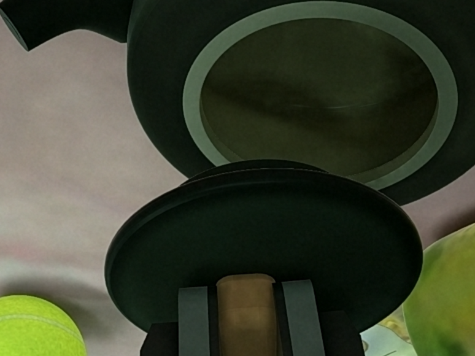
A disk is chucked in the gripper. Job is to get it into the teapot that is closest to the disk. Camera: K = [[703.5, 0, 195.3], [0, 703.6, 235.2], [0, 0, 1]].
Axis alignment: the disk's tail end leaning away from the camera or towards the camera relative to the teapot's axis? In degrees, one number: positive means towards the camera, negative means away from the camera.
+1
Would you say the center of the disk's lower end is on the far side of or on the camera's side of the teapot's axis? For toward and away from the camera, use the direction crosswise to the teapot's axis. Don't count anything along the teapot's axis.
far side
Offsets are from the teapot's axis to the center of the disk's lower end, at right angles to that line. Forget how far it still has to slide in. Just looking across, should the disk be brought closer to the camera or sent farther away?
closer
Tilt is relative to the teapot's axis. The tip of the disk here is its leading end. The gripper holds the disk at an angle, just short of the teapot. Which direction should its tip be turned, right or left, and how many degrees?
Right, 8 degrees
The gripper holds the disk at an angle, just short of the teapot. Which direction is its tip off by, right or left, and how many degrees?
Left, 8 degrees
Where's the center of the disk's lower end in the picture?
[257, 229]
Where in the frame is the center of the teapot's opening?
[315, 115]
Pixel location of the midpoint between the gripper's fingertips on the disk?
[249, 342]
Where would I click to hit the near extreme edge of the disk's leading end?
[259, 157]
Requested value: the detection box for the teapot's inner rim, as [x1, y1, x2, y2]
[199, 19, 438, 190]
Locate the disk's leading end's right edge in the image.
[362, 225]
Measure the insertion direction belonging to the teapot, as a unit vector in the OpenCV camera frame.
[0.13, -0.81, 0.57]
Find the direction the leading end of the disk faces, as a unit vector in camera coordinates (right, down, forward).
[-0.01, -0.80, 0.60]
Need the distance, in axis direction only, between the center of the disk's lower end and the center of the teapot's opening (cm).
2.7
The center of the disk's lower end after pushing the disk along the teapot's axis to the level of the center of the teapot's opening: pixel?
[267, 132]
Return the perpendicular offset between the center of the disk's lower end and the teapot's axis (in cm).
1.2
